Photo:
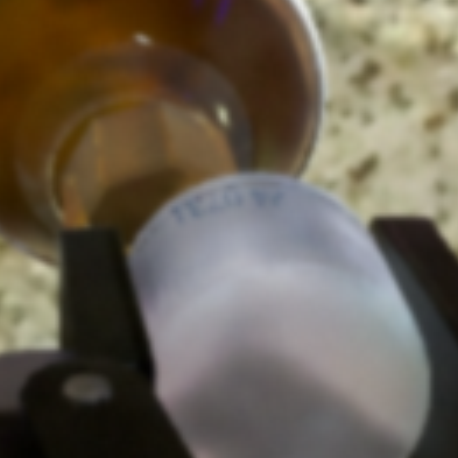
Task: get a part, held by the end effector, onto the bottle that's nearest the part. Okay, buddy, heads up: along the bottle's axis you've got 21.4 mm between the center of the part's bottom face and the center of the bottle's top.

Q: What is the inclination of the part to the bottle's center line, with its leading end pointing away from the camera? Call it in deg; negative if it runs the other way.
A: 1

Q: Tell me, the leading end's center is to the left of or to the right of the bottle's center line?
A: Right

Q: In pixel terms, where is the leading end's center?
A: (251, 295)

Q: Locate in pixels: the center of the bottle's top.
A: (163, 248)

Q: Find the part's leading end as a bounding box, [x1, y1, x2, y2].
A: [120, 171, 383, 411]

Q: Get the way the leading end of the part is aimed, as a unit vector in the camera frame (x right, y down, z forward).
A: [0.04, -0.36, 0.93]

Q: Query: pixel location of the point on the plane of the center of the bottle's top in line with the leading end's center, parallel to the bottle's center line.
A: (229, 220)
